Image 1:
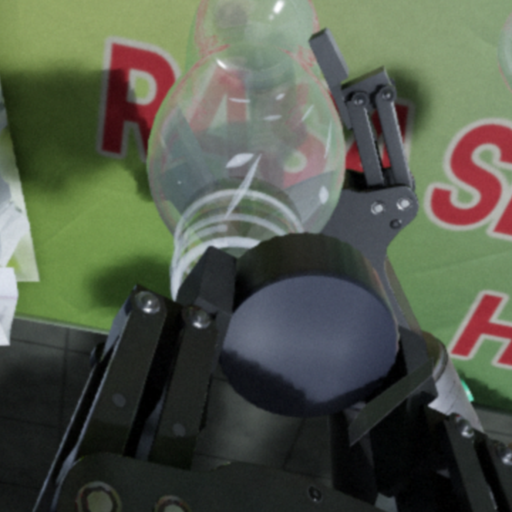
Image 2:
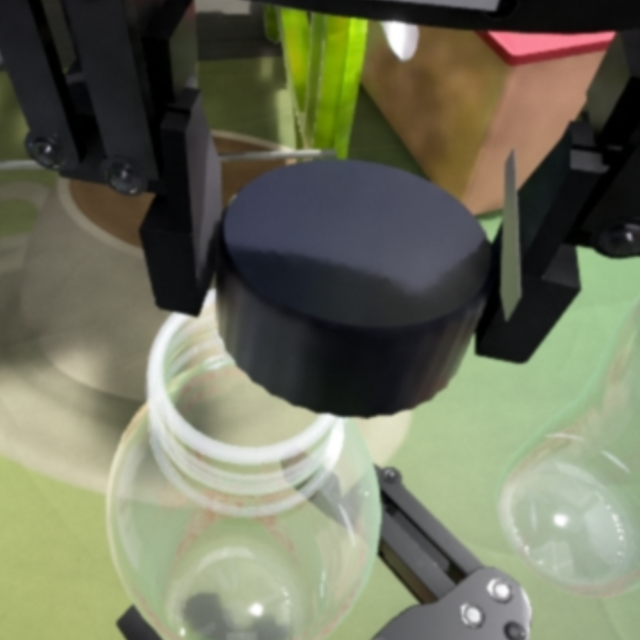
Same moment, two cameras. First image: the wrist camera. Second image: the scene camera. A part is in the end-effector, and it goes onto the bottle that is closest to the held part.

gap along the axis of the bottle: 5.3 mm
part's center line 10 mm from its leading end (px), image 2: (346, 269)
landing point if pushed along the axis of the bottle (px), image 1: (298, 291)
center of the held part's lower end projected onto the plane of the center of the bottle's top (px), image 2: (333, 331)
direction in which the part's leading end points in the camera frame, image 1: [0.00, -0.45, 0.89]
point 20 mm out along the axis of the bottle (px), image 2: (249, 290)
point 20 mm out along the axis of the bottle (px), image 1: (229, 351)
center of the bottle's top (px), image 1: (235, 294)
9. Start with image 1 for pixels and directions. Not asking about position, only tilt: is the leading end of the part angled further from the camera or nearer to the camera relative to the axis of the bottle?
further
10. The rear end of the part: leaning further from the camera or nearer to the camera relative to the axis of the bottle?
nearer
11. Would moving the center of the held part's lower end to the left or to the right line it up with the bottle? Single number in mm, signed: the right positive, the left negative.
-15.9
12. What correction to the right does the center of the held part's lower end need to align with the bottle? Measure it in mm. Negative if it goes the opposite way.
-15.9
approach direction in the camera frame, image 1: [0.08, -0.58, 0.81]
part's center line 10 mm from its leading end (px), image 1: (303, 330)
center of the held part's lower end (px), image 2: (337, 314)
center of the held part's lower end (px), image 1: (299, 306)
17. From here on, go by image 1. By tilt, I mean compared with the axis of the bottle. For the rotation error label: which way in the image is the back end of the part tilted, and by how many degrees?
Right, 4°
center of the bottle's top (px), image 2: (247, 361)
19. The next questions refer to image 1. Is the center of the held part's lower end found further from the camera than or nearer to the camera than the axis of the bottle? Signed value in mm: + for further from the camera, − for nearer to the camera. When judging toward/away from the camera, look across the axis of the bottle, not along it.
-1.5
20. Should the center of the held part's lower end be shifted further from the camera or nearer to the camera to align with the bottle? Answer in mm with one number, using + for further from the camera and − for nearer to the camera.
1.5
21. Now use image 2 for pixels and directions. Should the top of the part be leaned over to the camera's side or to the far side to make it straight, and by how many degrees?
To the camera's side, 10 degrees.
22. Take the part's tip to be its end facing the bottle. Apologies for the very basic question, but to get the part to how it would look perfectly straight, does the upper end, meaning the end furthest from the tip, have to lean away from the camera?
No
